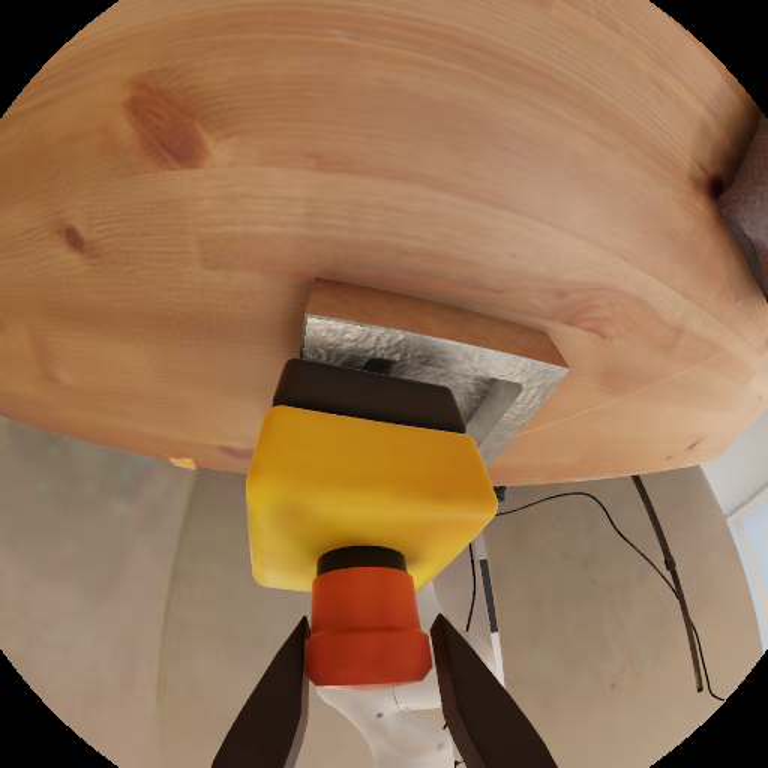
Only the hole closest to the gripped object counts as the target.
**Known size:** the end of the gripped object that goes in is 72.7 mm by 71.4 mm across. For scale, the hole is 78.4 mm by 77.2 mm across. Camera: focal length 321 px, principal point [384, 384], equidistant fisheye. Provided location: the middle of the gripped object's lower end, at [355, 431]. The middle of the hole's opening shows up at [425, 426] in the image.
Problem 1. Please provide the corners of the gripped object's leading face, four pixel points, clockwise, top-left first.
[287, 353], [453, 385], [404, 484], [277, 466]
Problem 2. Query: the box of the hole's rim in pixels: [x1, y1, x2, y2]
[336, 355, 527, 468]
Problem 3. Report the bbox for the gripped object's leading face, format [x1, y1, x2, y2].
[277, 353, 453, 484]
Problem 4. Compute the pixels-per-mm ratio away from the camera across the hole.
1.2
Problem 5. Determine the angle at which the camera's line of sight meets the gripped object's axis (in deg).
44°
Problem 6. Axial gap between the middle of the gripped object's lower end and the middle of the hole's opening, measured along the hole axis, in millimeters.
7.1 mm
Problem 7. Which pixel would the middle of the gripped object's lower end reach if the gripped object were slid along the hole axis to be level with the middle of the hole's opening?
[355, 419]
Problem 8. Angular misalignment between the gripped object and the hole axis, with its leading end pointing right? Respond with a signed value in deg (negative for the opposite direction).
-1
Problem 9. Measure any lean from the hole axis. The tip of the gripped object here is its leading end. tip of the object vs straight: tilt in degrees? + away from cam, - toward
+9°
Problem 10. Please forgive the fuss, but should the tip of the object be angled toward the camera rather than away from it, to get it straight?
Yes
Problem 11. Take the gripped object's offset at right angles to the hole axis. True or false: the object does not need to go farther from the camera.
False
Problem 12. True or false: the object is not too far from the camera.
True
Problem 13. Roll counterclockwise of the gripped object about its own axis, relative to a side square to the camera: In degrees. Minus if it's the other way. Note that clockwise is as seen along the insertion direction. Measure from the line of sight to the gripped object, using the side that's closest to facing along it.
-12
